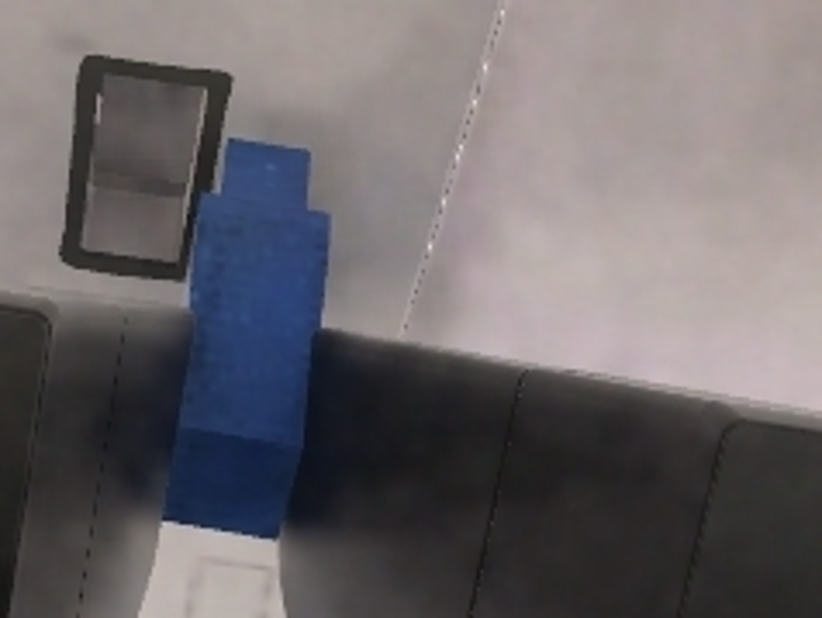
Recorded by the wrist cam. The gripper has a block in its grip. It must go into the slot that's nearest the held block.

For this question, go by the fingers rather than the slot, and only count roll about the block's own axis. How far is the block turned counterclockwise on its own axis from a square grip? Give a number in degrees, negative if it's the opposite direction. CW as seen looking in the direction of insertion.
0
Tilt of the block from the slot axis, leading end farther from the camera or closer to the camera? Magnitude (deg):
5° farther
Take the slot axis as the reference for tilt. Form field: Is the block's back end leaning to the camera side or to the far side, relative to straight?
The back end leans 5° to the camera side.
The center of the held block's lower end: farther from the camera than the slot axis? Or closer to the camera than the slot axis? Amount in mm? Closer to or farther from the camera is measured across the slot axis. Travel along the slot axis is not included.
1.5 mm farther
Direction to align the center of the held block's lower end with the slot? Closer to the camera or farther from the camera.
closer
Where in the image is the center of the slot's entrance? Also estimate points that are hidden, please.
[141, 175]
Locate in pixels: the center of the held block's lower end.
[250, 234]
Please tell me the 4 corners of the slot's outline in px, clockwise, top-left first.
[100, 71], [210, 87], [178, 270], [78, 256]
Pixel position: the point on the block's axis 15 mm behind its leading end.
[239, 367]
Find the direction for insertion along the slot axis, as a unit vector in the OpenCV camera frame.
[0.08, -0.64, 0.76]
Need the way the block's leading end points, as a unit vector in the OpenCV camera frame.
[0.08, -0.58, 0.81]
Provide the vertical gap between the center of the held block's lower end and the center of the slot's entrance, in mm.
3.8
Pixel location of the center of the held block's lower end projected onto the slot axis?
[136, 208]
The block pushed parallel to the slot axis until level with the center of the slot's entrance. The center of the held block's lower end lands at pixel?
[252, 201]
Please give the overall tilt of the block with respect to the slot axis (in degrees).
5
